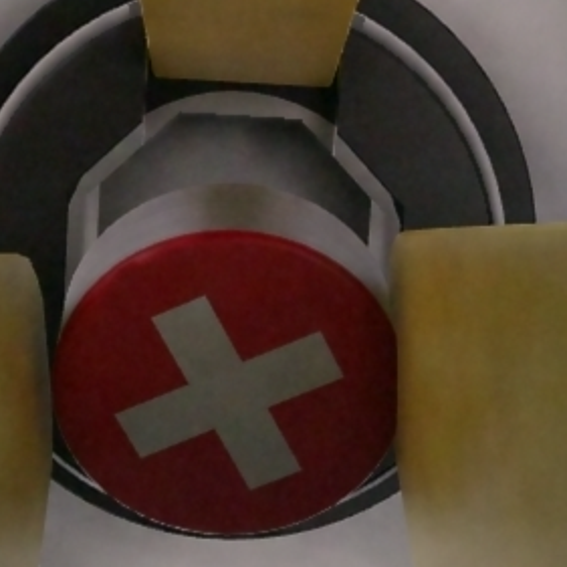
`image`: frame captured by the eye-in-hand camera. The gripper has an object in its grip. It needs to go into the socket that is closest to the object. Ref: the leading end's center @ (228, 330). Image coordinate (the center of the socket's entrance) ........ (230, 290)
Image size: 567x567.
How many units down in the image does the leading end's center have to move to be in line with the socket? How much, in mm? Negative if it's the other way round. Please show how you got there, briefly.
Leading end at (228, 330), socket at (230, 290)
Gap along the axis ≈ 17.7 mm
Pushed straight in, it lands at (230, 289)
Its miss has a component of 0.4 px up in the image
Scale that way ≈ 12.68 px/mm
Offset = 0.4 / 12.68 = 0.0 mm
Answer: 0.0
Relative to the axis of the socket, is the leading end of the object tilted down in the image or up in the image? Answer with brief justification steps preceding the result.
Leading end at (228, 330)
10 mm back along its center line: (228, 413)
If it were straight, that would be at (226, 360)
The difference has a component of 55.3 px down in the image
At about 16.25 px/mm, that's 55.3 / 16.25 = 3.4 mm
Its tail end leans asin(3.4 / 10) = 20° that way, so its leading end points up in the image
Answer: up
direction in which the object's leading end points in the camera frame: [0.02, -0.45, 0.89]
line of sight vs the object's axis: 30 degrees
